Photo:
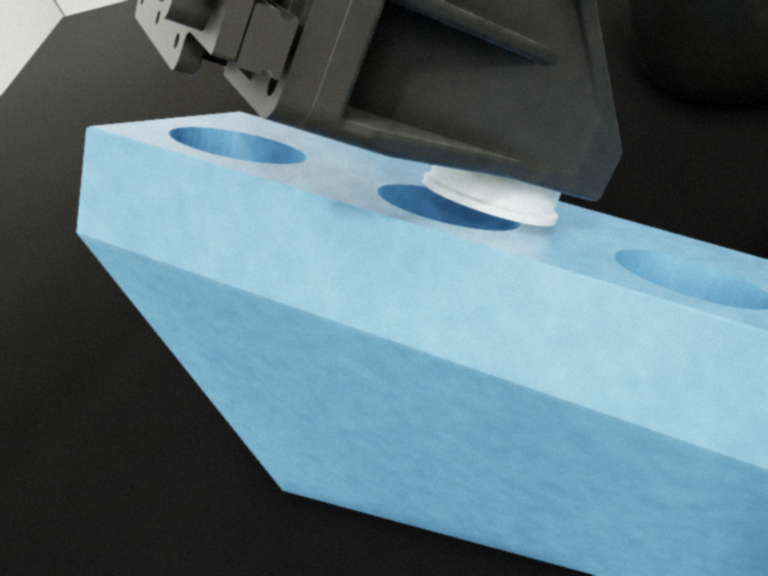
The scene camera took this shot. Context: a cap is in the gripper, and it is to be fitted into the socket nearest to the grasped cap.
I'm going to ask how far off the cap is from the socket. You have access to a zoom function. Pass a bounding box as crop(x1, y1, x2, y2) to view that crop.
crop(250, 90, 580, 420)
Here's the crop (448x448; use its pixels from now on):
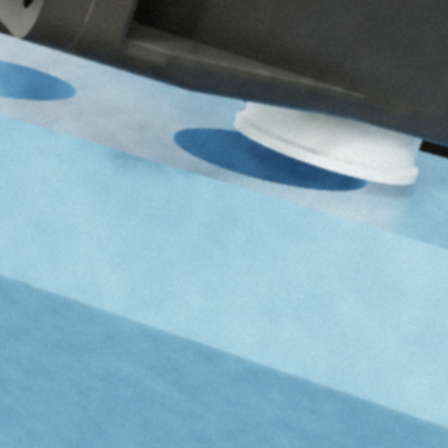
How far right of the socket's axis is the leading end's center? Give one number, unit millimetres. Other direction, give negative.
+8.6
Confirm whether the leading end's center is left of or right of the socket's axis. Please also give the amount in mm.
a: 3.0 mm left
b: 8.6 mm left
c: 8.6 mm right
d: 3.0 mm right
c
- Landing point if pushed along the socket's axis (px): (318, 171)
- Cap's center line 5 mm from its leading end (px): (333, 122)
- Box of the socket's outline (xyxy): [172, 128, 367, 190]
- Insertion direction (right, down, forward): [-0.21, 0.92, 0.32]
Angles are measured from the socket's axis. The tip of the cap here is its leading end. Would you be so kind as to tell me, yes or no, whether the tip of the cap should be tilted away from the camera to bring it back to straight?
Yes
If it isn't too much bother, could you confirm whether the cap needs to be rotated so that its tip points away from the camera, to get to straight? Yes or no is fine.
Yes
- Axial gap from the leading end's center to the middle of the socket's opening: 3.7 mm
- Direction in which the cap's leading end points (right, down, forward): [-0.28, 0.91, 0.30]
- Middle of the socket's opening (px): (270, 157)
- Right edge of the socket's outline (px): (367, 181)
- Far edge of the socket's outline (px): (277, 139)
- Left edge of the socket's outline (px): (174, 133)
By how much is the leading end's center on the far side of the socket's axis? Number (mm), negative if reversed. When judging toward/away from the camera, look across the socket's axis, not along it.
-1.4
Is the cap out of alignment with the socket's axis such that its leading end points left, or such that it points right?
Left
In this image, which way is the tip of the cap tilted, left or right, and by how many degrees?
Left, 4 degrees
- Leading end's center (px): (324, 150)
